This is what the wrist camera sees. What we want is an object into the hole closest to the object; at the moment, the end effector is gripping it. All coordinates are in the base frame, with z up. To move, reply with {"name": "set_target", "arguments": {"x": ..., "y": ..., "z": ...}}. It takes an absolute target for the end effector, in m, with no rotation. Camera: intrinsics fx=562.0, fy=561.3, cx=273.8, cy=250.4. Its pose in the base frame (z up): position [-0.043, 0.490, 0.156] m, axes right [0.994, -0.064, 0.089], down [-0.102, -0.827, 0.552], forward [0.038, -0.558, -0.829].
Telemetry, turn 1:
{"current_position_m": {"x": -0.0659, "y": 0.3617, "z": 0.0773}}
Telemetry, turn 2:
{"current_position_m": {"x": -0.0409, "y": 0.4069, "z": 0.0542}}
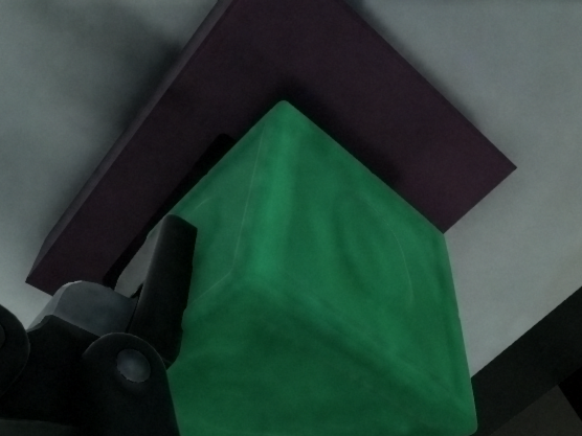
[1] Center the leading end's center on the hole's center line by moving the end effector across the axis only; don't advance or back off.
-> {"name": "set_target", "arguments": {"x": -0.0550, "y": 0.3905, "z": 0.0542}}
